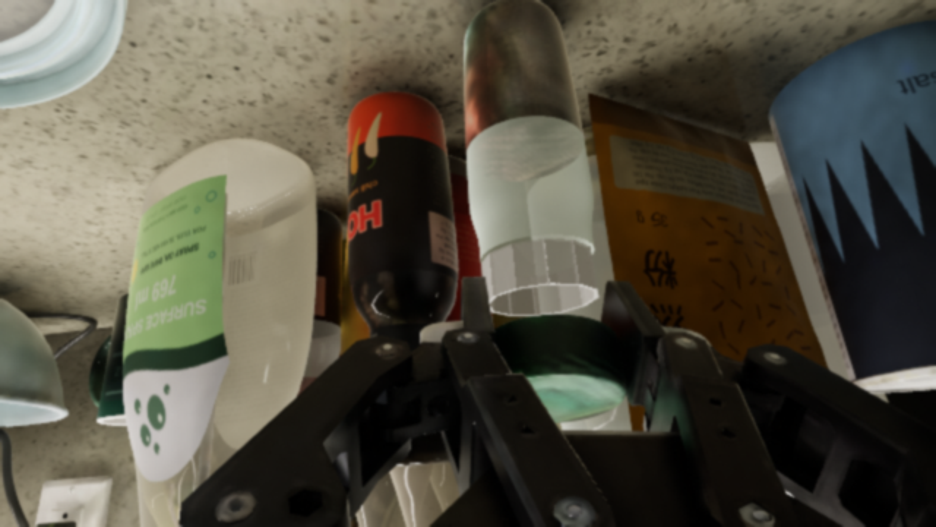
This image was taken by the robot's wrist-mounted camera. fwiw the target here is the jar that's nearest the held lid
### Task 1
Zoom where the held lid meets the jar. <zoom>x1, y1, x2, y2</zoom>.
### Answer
<zoom>440, 240, 630, 430</zoom>
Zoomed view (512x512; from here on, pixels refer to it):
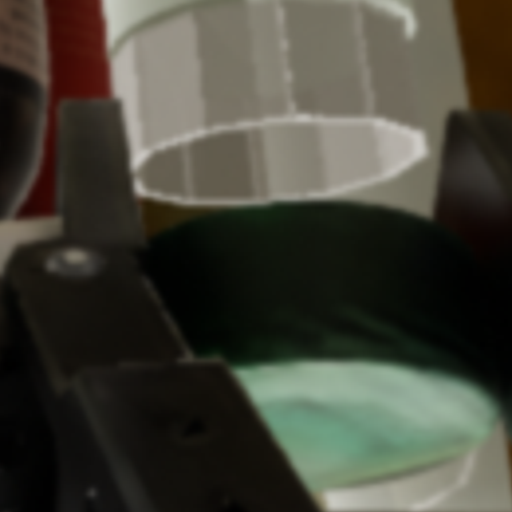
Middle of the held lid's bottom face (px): (290, 285)
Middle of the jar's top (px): (273, 164)
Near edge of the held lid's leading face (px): (281, 195)
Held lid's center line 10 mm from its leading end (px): (299, 370)
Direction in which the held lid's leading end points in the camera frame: [-0.01, -0.83, 0.56]
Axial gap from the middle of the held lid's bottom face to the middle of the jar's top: 15.1 mm
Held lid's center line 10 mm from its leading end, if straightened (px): (301, 375)
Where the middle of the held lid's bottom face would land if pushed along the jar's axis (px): (275, 156)
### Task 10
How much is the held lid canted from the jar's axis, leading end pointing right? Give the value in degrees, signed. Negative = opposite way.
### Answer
+1
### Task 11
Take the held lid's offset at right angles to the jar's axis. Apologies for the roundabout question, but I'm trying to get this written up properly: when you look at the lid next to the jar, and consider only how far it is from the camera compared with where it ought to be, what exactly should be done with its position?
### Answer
Move it farther from the camera
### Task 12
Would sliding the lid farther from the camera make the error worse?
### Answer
No
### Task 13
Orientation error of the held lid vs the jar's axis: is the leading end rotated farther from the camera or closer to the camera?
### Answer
Farther
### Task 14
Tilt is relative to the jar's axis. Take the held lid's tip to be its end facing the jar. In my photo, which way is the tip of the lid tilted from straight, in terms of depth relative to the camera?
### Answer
Away from the camera
